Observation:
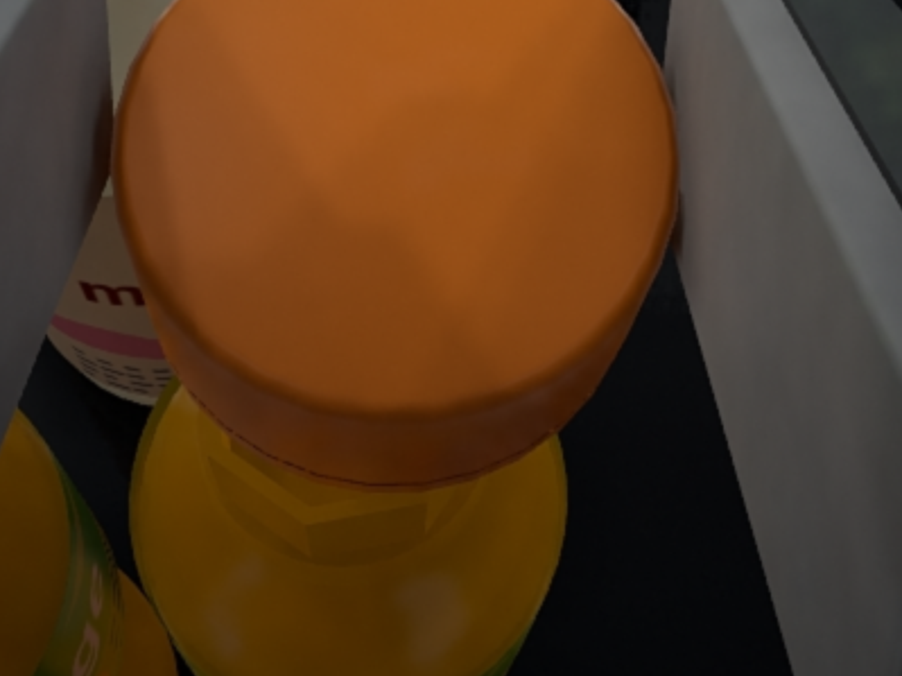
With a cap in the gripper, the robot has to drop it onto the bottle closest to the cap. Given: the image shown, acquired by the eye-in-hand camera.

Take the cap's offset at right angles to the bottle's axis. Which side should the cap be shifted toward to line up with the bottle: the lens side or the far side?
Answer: the far side
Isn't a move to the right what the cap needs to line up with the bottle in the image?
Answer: No
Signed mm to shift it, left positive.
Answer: 3.9 mm
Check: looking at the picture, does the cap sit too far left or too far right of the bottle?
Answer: Too far right
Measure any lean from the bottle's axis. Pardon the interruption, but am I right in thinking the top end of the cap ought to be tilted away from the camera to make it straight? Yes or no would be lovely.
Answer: Yes
